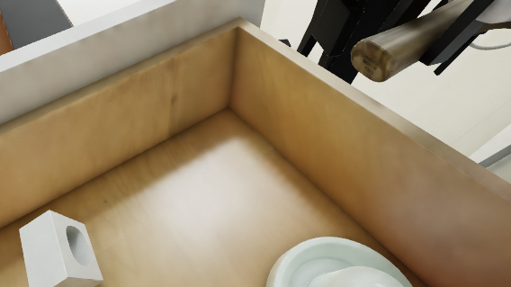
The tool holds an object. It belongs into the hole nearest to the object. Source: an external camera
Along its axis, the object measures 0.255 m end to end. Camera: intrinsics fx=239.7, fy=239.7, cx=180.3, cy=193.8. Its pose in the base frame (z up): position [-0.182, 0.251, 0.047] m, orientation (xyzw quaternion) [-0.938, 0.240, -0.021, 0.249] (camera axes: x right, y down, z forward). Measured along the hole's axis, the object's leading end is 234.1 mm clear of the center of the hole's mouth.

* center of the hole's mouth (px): [79, 245]
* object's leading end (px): [368, 62]
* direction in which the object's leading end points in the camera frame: [-0.90, 0.43, -0.02]
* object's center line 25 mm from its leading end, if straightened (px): [401, 41]
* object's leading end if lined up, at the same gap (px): [364, 63]

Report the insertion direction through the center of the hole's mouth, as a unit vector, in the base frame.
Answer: [-0.97, 0.00, -0.22]

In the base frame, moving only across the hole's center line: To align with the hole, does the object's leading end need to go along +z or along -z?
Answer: -z

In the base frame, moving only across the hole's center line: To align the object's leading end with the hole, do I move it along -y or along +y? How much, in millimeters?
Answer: 2.3 mm +y

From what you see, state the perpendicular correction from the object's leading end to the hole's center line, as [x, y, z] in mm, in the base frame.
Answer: [0.5, 2.3, -2.0]

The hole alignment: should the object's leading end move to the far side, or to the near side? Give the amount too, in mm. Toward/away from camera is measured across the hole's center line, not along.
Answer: 2.9 mm to the far side

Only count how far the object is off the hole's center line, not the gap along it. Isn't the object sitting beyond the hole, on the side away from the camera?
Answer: No

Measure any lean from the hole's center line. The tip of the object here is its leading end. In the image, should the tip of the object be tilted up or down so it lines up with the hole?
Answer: down
